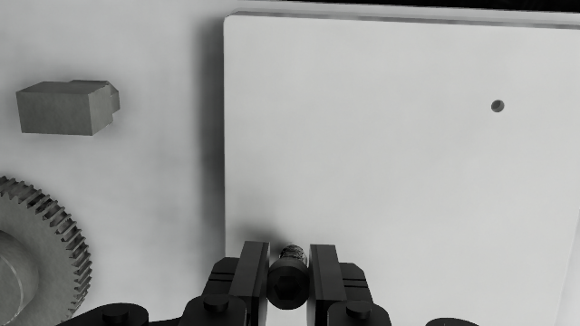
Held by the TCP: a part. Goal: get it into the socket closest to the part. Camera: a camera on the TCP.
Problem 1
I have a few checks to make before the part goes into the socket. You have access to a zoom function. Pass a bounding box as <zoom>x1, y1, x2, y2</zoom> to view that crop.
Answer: <zoom>220, 196, 350, 326</zoom>
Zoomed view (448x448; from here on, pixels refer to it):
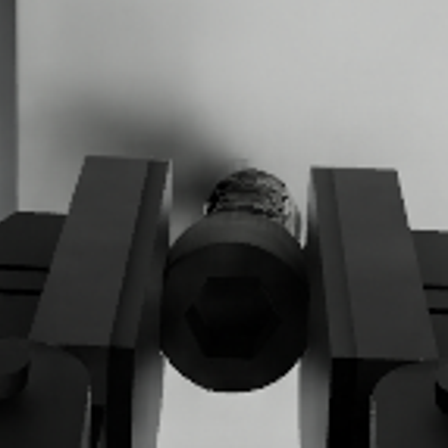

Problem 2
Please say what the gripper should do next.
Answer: Tilt the part's tail end 12 degrees away from the viewer, pivoting on its leading end. Shift the part 2.0 mm away from the viewer. Then push it straight in.

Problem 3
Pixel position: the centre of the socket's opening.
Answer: [251, 224]

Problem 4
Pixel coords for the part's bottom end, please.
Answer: [251, 210]

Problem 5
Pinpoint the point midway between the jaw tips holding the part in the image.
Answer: [233, 313]

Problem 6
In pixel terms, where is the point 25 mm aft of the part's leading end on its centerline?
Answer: [233, 305]

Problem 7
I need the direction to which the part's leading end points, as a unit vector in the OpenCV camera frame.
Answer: [0.06, -0.13, 0.99]

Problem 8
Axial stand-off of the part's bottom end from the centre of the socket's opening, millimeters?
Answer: 1.1 mm

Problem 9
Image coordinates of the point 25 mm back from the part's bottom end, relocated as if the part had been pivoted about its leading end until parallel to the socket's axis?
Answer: [224, 366]

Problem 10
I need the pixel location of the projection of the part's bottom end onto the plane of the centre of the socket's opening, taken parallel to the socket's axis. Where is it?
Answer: [252, 204]

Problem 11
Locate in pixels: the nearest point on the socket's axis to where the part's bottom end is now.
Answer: [250, 230]
